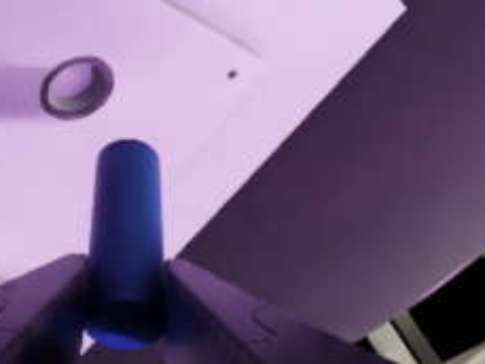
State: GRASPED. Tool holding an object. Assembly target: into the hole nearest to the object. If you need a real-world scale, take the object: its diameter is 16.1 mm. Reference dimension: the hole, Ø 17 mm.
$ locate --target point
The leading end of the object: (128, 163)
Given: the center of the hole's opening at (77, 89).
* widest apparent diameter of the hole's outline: 62 px
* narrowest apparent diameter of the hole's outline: 46 px
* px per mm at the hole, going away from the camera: 2.7

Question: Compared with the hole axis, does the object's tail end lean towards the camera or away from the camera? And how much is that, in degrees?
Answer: 15° towards

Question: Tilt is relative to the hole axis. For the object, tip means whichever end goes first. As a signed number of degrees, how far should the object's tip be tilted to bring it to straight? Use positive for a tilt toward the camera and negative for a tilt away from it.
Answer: +15°
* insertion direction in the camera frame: [-0.41, -0.75, 0.52]
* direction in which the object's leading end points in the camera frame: [-0.04, -0.72, 0.69]

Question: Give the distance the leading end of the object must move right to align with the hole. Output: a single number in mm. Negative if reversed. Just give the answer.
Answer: -2.6

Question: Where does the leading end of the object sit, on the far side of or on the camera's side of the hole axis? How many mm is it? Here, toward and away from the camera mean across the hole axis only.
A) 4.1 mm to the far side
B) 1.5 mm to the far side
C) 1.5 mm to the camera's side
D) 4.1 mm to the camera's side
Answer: A

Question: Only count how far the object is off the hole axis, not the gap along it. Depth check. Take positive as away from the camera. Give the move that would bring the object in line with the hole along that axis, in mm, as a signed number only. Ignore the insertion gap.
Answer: -4.1
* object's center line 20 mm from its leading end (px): (126, 219)
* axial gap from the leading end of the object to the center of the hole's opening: 29.4 mm
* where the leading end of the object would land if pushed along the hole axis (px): (90, 94)
